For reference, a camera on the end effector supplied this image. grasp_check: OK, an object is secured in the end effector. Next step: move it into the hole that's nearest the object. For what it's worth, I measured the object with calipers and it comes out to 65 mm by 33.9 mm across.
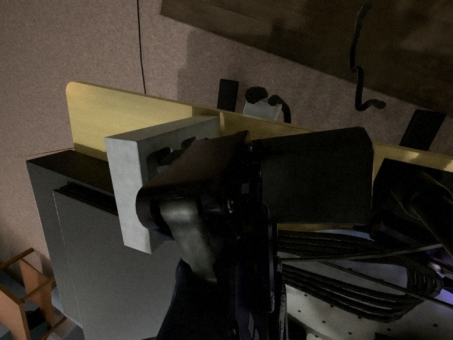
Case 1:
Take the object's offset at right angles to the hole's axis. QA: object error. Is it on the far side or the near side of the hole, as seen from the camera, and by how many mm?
Far side, 4.7 mm

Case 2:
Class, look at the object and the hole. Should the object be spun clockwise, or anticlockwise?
clockwise

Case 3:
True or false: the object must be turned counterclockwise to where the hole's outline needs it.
False

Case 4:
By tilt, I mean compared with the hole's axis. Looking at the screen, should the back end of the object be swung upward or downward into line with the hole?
downward

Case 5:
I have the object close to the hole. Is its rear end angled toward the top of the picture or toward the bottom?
Top

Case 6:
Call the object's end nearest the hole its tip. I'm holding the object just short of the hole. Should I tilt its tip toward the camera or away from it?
Toward the camera.
